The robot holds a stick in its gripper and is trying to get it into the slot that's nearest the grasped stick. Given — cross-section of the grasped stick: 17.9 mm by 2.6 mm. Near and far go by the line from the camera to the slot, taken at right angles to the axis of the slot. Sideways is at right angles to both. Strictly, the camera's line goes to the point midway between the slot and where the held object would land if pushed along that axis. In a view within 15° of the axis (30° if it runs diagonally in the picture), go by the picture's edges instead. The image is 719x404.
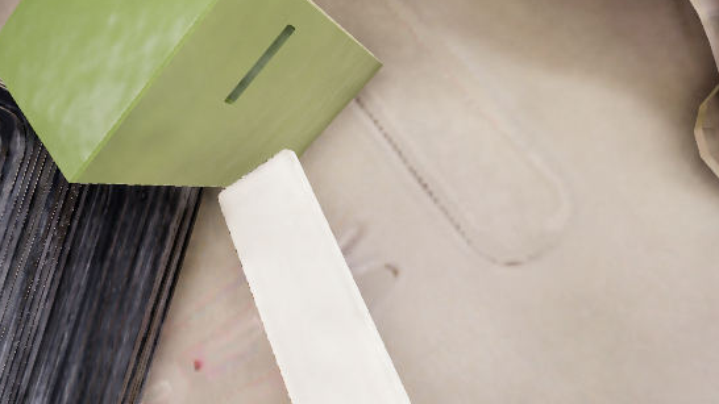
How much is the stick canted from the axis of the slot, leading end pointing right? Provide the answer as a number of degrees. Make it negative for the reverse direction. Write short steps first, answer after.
Leading end at x=253, y=171
30 mm back along its center line: x=317, y=328
If it were straight, that would be at x=363, y=298
The difference has a component of 52.2 px left
At about 6.08 px/mm, that's 52.2 / 6.08 = 8.6 mm
Its back end leans asin(8.6 / 30) = 17° that way, so its leading end points right
So: 17
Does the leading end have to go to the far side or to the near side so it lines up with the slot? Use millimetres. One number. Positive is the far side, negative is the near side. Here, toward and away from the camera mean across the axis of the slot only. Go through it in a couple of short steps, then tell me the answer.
Leading end at x=253, y=171, slot at x=259, y=65
Gap along the axis ≈ 10.9 mm
Pushed straight in, it lands at x=219, y=133
Its miss has a component of 22.8 px to the far side
Scale that way ≈ 2.47 px/mm
Offset = 22.8 / 2.47 = 9.2 mm
So: -9.2
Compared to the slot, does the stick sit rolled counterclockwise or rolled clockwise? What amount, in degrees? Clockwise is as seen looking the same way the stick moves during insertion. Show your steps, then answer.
Across its leading end, its midline runs from x=218, y=195 to x=290, y=147
Matched to the slot, that would run from x=218, y=195 to x=290, y=147
So it's rolled about 0°
So: 0 degrees
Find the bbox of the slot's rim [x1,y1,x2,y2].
[223, 23, 296, 104]
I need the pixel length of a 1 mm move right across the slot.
5.5
